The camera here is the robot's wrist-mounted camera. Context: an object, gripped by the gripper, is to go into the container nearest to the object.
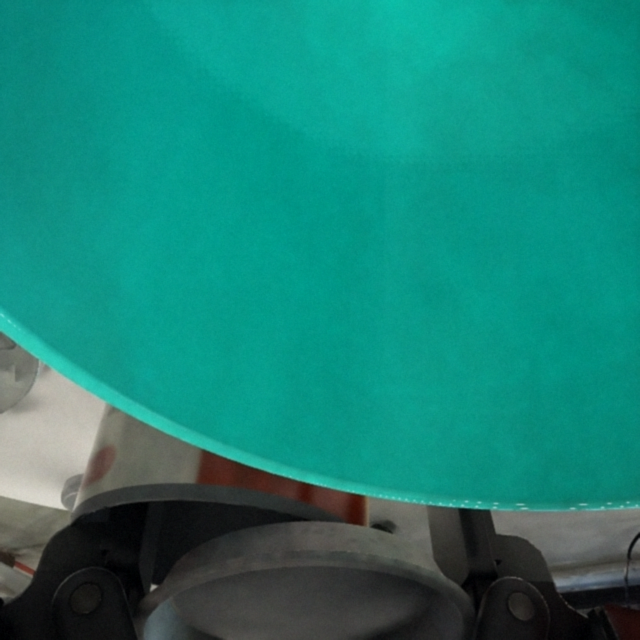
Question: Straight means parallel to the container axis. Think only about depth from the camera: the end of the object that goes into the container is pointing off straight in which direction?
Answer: Away from the camera

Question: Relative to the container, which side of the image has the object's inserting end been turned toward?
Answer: Left

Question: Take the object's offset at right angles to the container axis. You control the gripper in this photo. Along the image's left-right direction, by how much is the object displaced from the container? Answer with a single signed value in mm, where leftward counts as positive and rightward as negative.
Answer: -18.3 mm

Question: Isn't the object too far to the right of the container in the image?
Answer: Yes
